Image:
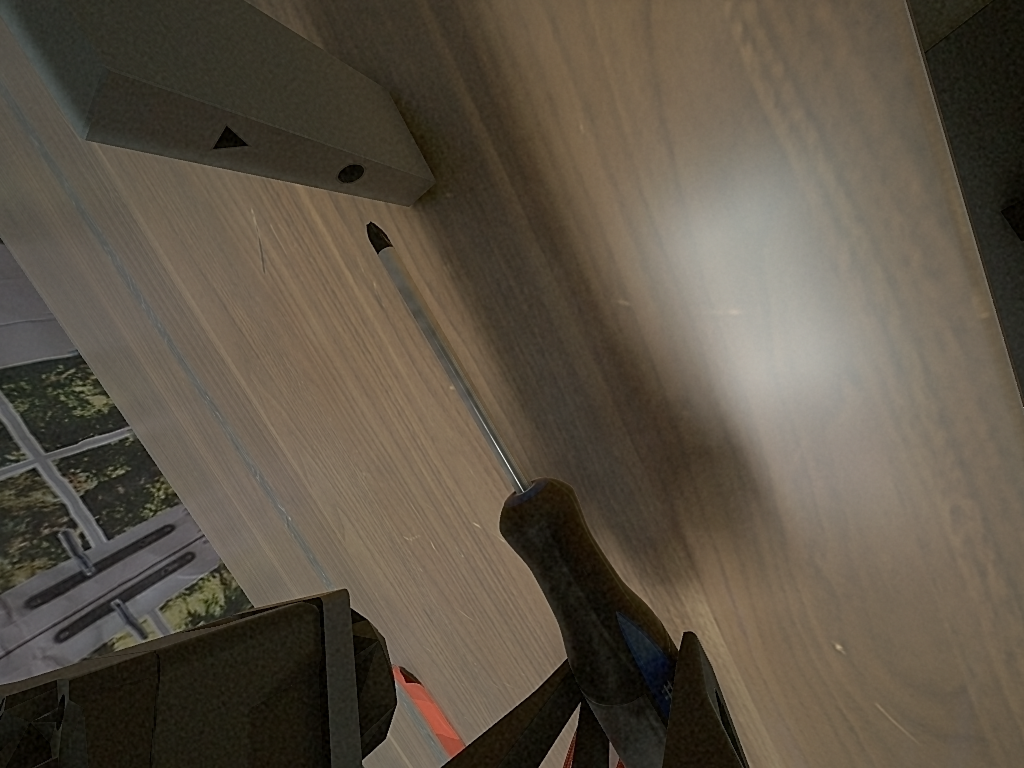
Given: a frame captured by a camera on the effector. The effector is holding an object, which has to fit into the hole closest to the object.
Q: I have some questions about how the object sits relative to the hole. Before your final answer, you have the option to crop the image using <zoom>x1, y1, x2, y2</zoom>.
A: <zoom>260, 110, 440, 290</zoom>
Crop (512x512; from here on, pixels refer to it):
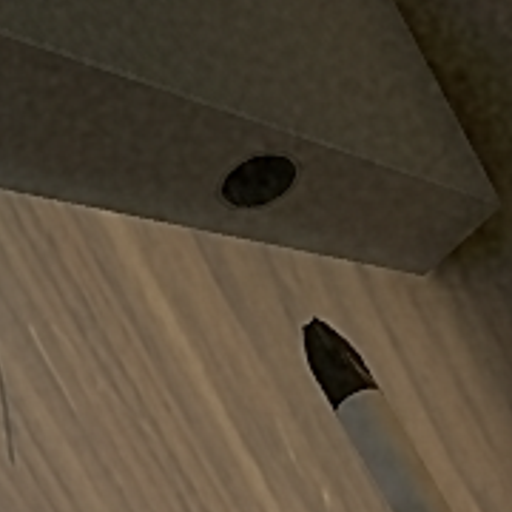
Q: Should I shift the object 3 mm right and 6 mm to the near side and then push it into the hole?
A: Not yet. That move goes the wrong way. Tilt the object's back end 8 degrees to the far side, pivoting on its leading end. Move the object 3 mm right and 6 mm to the far side. Then slide it straight in.
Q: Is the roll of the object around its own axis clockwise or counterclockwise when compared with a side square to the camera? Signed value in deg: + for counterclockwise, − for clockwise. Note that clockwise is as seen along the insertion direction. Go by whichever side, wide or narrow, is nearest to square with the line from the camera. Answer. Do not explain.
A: +20
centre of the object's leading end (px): [313, 324]
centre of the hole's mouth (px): [259, 181]
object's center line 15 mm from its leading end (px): [377, 434]
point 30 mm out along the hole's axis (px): [387, 409]
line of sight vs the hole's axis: 60 degrees
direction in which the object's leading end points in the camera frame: [-0.50, -0.86, 0.01]
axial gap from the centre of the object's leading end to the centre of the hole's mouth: 20 mm
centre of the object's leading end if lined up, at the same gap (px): [344, 333]
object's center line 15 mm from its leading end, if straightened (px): [379, 441]
